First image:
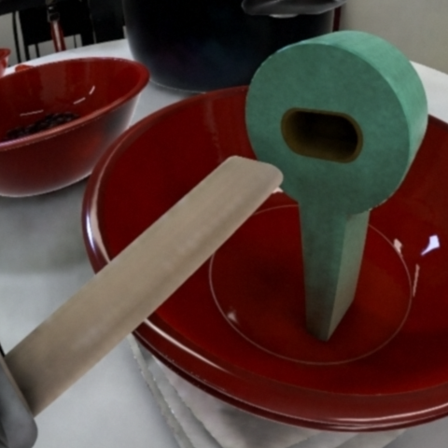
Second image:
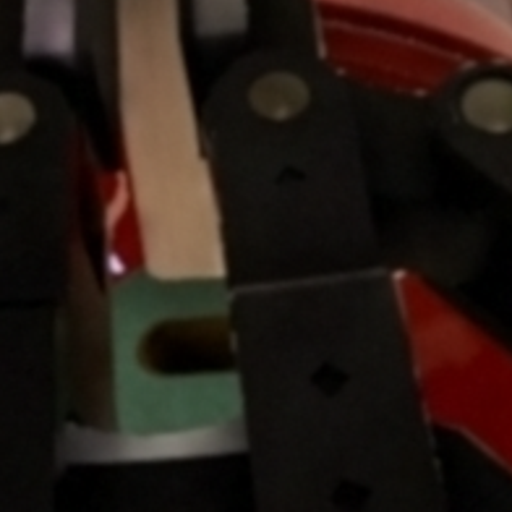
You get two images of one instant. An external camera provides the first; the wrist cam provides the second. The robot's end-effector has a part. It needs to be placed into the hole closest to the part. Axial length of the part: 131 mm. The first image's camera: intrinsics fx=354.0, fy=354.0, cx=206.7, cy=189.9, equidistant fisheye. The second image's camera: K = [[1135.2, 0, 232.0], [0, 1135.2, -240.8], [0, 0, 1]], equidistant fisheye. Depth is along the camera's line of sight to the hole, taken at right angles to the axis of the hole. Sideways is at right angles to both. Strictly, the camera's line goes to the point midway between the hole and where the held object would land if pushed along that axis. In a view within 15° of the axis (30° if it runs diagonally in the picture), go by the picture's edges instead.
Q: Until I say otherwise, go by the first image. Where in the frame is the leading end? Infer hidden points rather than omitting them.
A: [257, 167]
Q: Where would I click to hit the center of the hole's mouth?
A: [319, 135]
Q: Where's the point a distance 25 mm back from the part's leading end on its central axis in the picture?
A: [160, 256]
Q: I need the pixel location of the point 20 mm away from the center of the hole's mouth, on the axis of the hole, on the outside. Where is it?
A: [275, 172]
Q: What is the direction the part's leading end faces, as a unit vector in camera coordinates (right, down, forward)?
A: [0.67, -0.58, 0.47]
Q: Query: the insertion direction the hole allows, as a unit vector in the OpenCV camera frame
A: [0.65, -0.46, 0.60]
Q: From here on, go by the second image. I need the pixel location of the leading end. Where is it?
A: [191, 271]
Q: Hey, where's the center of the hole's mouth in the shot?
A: [199, 345]
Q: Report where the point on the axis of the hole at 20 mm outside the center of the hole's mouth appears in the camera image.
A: [175, 273]
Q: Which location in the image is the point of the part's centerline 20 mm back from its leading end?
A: [176, 167]
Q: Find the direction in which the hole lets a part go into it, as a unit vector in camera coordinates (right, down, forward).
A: [0.16, 0.89, 0.43]
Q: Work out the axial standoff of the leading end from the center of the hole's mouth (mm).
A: 22 mm
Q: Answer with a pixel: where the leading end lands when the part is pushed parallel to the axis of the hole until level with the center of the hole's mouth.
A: [216, 350]
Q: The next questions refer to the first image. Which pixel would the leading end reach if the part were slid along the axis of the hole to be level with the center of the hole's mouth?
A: [308, 128]
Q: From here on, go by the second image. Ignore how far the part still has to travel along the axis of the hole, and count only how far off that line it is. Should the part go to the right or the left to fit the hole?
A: It should go to the left.
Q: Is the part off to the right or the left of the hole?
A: It's off to the right.
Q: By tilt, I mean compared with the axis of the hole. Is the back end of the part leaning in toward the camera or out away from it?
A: away
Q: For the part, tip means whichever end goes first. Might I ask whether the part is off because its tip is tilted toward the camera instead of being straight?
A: Yes
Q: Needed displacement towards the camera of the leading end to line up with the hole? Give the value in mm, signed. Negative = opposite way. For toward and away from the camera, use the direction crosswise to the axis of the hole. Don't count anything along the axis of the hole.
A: -2
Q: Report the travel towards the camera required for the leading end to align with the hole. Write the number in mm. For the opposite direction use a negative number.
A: -2
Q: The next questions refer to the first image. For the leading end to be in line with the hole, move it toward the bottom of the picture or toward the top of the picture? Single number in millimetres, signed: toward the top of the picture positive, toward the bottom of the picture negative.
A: -3
